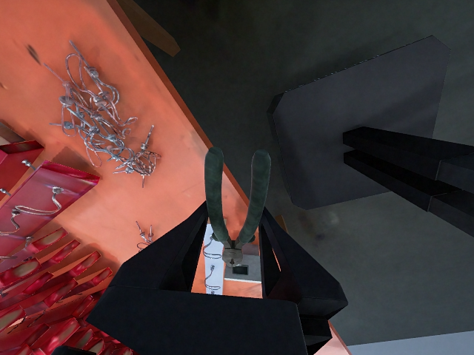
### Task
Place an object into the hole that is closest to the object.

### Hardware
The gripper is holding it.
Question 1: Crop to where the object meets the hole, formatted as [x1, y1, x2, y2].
[160, 210, 260, 310]
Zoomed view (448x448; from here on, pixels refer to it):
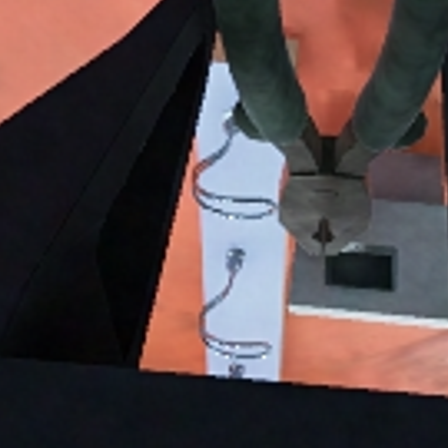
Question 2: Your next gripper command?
Swing the object's rear end 11° toward the bottom of the picture, pivoting on its leading end. Shift the object 12.3 mm right and 2.9 mm toward the bottom of the picture. Then push it straight in.
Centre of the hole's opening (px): (361, 265)
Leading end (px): (322, 246)
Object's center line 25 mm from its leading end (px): (325, 209)
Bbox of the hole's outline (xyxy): [323, 240, 397, 292]
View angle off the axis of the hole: 9°
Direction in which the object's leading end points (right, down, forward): [-0.05, 0.78, 0.62]
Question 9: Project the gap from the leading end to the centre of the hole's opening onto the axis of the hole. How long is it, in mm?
Can't tell exactly when looking along the axis: probably 10 to 35 mm. A look from the side would settle it.
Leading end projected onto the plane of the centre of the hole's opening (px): (322, 254)
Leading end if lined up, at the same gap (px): (364, 258)
